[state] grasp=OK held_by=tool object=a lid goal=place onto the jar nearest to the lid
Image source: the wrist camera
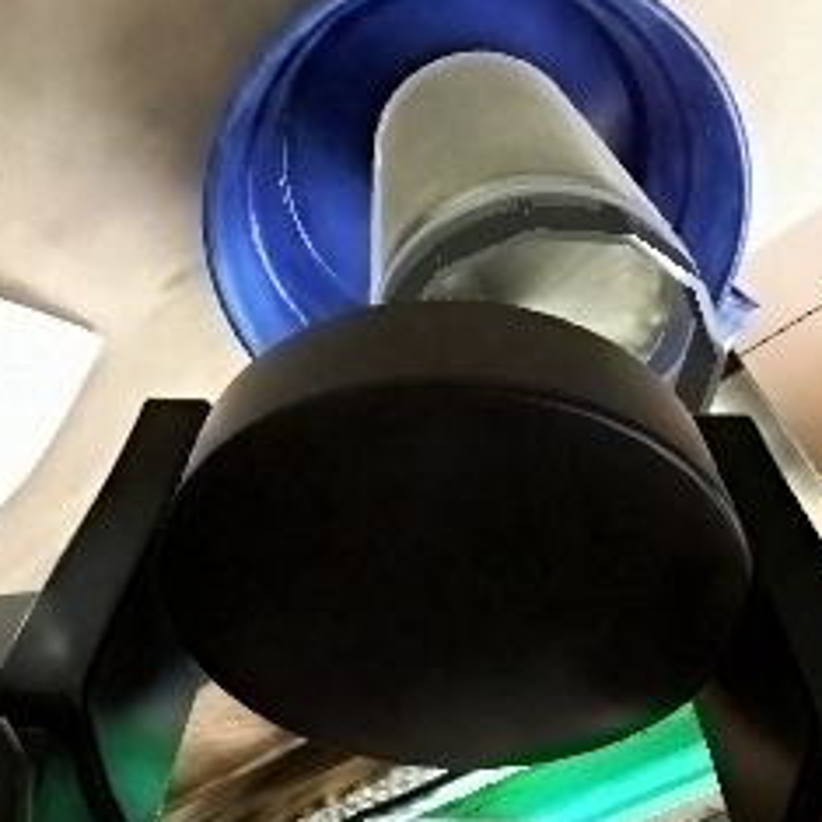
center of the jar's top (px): (551, 386)
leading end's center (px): (450, 514)
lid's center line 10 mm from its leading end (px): (450, 592)
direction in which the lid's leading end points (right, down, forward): [0.02, -0.55, 0.84]
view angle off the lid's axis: 44°
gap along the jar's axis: 0.0263 m
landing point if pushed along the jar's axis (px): (438, 370)
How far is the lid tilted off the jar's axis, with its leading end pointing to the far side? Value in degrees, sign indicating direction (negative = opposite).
1
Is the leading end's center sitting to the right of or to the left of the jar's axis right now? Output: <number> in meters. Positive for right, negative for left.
-0.0141
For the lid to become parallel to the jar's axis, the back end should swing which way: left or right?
right
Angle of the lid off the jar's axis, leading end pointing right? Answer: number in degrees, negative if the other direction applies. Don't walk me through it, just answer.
3
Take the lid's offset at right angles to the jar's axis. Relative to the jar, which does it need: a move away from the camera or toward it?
away
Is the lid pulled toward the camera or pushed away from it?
pulled
